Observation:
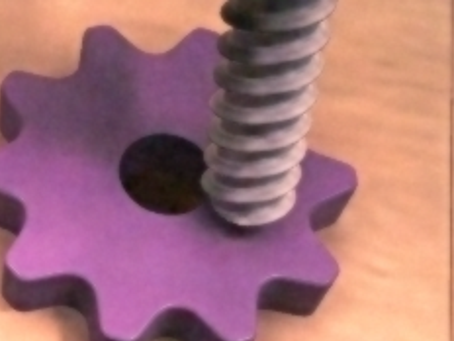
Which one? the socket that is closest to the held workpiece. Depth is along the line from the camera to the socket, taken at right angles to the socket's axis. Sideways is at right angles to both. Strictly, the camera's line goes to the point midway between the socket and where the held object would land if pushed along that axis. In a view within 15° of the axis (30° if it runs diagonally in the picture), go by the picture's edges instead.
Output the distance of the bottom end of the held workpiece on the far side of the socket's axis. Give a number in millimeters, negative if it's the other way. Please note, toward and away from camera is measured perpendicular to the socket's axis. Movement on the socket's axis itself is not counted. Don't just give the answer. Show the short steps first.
Bottom at (252, 199), socket at (166, 173)
Gap along the axis ≈ 2.4 mm
Pushed straight in, it lands at (247, 209)
Its miss has a component of 6.8 px towards the camera
Scale that way ≈ 6.08 px/mm
Offset = 6.8 / 6.08 = 1.1 mm
Final answer: -1.1
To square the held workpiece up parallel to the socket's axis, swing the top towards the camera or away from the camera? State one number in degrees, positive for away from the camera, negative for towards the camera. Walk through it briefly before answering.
Bottom at (252, 199)
20 mm back along its center line: (274, 67)
If it were straight, that would be at (297, 98)
The difference has a component of 26.6 px away from the camera
At about 6.7 px/mm, that's 26.6 / 6.7 = 4.0 mm
Its top leans asin(4.0 / 20) = 12° that way, so its bottom points towards the camera
Final answer: -12
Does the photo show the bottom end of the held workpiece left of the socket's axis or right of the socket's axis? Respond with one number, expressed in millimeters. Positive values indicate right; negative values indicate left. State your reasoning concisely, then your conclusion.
Bottom at (252, 199), socket at (166, 173)
Gap along the axis ≈ 2.4 mm
Pushed straight in, it lands at (247, 209)
Its miss has a component of 88.7 px right
Scale that way ≈ 7.34 px/mm
Offset = 88.7 / 7.34 = 12.1 mm
Final answer: +12.1
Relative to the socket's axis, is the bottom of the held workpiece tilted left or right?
Right
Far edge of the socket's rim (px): (181, 136)
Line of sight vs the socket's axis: 38°
